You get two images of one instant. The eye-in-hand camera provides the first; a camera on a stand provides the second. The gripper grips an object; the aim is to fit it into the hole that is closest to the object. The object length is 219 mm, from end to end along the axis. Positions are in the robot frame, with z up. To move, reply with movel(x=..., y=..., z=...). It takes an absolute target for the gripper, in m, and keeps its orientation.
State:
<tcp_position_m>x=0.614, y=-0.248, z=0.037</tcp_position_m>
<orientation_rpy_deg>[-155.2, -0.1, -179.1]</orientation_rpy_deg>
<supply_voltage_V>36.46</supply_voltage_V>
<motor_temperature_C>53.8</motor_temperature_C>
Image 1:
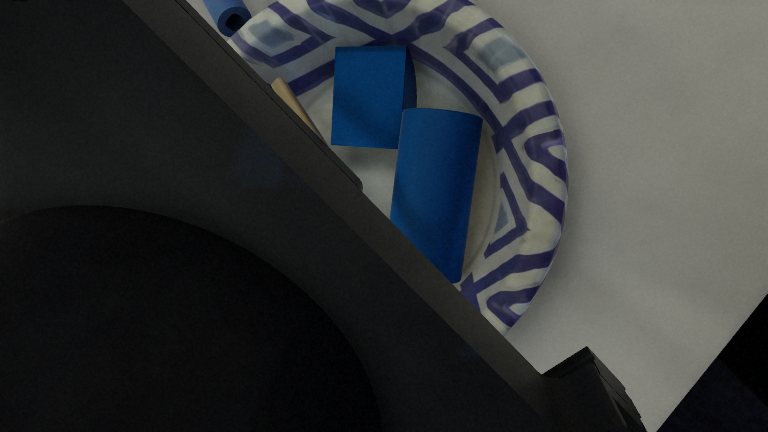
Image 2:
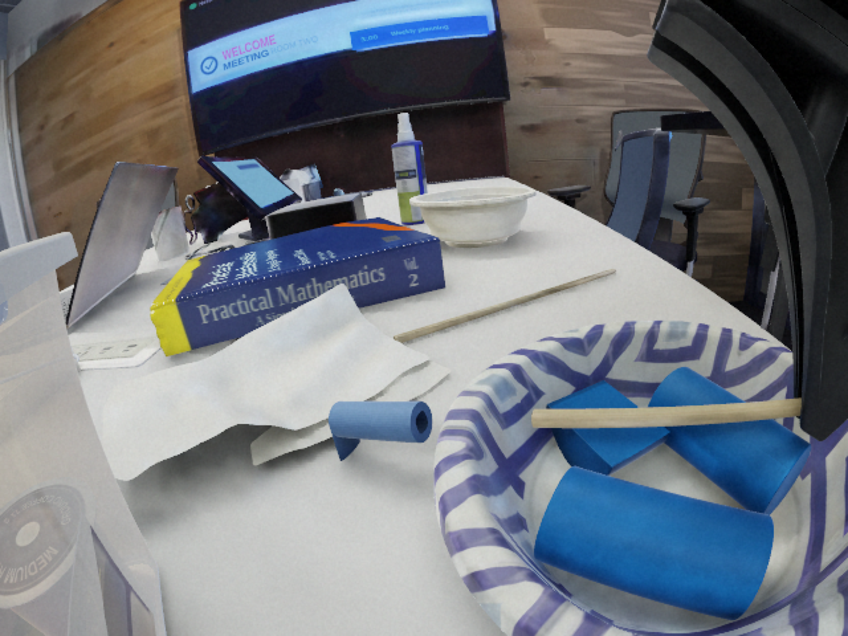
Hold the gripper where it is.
movel(x=0.614, y=-0.248, z=0.037)
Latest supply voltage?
36.46 V
